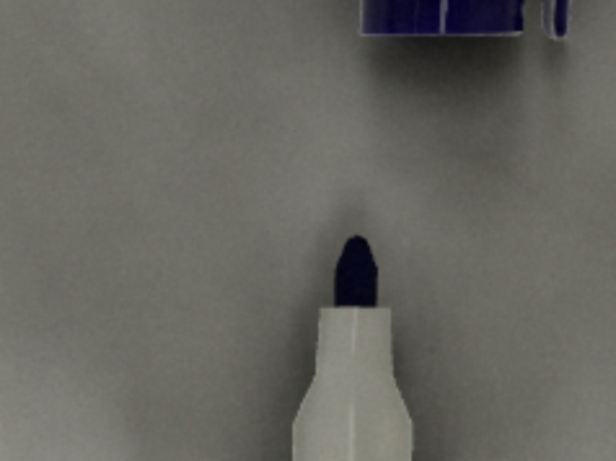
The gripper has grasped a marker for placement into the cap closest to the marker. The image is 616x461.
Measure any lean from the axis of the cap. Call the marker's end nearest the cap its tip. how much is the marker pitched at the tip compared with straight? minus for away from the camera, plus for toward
-10°
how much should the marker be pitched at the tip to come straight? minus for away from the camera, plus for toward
+10°
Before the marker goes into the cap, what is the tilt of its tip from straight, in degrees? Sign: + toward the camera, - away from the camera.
-10°
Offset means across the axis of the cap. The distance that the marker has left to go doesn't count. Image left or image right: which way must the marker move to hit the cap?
Image right
